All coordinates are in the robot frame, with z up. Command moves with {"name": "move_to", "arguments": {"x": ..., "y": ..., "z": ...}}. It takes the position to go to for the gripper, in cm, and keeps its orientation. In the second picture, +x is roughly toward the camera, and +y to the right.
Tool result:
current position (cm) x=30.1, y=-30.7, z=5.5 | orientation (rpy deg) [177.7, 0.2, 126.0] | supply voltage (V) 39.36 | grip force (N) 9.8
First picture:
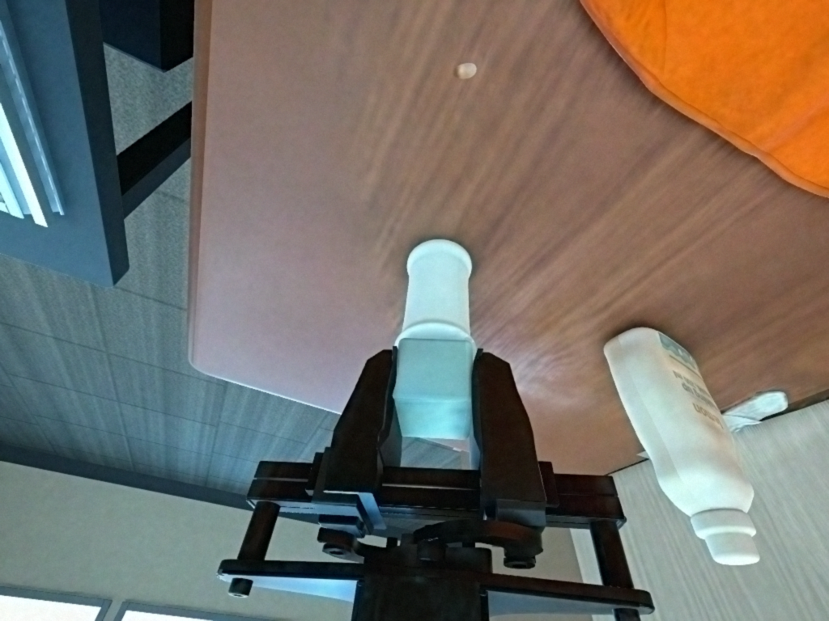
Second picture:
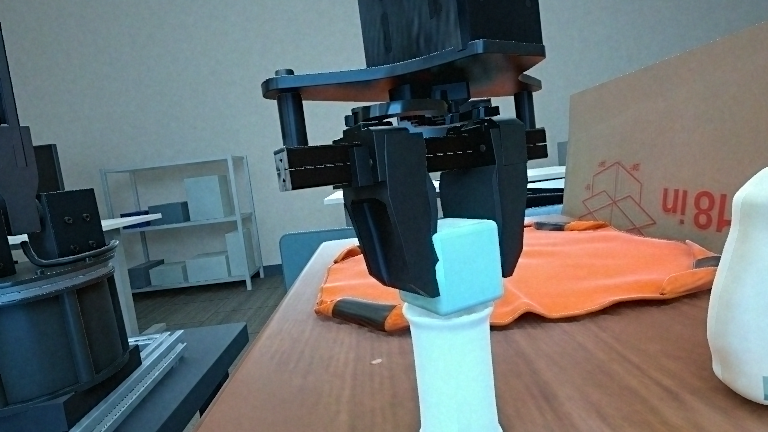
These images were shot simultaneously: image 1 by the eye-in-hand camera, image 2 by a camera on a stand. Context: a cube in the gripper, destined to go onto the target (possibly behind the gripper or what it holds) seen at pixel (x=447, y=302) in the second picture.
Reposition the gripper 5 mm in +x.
{"name": "move_to", "arguments": {"x": 30.6, "y": -30.7, "z": 5.5}}
